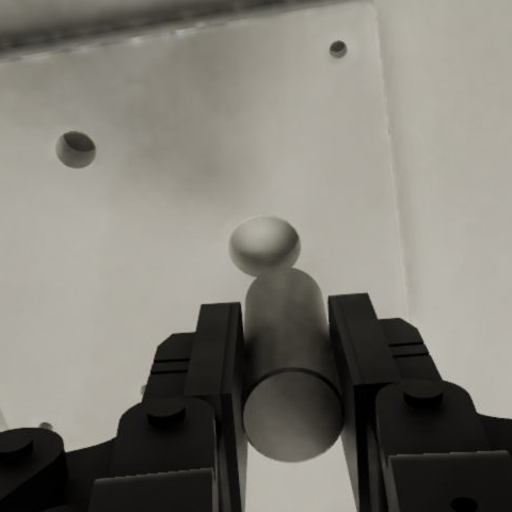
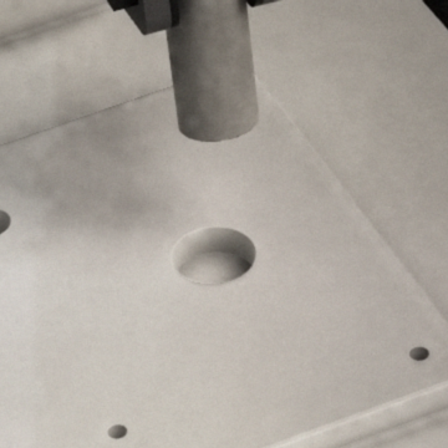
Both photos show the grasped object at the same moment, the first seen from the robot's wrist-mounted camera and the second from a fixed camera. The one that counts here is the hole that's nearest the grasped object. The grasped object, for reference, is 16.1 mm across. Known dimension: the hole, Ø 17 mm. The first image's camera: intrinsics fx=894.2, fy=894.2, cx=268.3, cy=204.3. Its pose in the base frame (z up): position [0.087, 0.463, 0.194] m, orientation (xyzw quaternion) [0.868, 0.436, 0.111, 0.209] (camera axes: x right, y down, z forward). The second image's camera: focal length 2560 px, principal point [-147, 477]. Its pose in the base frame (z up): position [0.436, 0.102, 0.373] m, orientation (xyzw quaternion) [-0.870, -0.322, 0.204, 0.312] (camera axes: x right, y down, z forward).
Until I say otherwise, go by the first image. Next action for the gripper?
Swing the grasped object's tail end 13 degrees further from the camera, pivoting on its leading end. Shift the grasped object 4 mm to the left and 4 mm further from the camera. Then slide it straight in.
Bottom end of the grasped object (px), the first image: [284, 303]
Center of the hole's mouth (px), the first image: [264, 247]
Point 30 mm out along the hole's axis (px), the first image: [264, 319]
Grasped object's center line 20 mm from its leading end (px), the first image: [287, 341]
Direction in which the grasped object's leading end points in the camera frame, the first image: [-0.01, -0.25, 0.97]
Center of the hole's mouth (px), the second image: [213, 254]
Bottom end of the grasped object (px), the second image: [219, 123]
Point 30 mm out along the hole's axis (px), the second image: [205, 143]
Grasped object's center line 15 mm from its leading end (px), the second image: [210, 56]
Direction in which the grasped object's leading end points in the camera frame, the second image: [0.19, 0.82, 0.55]
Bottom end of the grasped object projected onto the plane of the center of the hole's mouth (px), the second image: [226, 237]
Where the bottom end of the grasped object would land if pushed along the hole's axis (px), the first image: [280, 231]

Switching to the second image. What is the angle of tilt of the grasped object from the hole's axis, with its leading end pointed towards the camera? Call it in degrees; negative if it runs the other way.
13

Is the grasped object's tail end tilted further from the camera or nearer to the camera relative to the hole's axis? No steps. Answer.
Further

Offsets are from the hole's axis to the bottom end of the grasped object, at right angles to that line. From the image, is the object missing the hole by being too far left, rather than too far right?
No
